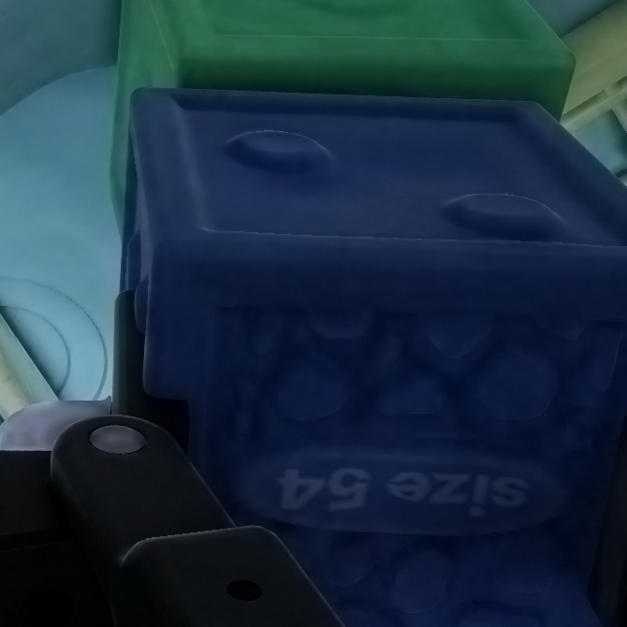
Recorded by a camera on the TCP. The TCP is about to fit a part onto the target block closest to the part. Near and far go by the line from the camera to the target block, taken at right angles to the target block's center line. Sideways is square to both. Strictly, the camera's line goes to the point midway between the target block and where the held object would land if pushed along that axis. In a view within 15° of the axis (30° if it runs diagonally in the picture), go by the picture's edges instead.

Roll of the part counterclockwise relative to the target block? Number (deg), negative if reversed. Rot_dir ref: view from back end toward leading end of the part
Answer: +1

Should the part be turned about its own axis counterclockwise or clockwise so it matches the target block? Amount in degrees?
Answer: 1° clockwise

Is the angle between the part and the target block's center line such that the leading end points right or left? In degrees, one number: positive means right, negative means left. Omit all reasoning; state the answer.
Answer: +1

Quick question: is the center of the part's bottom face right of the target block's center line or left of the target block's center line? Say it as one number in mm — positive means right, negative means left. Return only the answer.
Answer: -7.6

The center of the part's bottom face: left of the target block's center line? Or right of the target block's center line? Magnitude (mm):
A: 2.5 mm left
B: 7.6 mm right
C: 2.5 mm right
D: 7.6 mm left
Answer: D

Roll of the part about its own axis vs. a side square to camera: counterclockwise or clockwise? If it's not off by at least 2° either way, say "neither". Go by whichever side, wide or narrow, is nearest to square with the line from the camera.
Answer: Clockwise

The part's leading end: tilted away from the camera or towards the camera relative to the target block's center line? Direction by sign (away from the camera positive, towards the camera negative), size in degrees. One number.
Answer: +11
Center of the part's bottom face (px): [313, 276]
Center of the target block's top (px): [351, 226]
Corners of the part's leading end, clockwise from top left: [130, 83], [541, 97], [477, 449], [110, 434]
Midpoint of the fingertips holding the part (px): [342, 363]
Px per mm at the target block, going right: 7.2
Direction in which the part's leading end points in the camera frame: [0.04, -0.40, 0.92]
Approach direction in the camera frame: [-0.07, -0.55, 0.83]
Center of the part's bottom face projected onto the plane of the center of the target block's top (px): [299, 243]
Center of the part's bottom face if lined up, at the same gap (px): [367, 259]
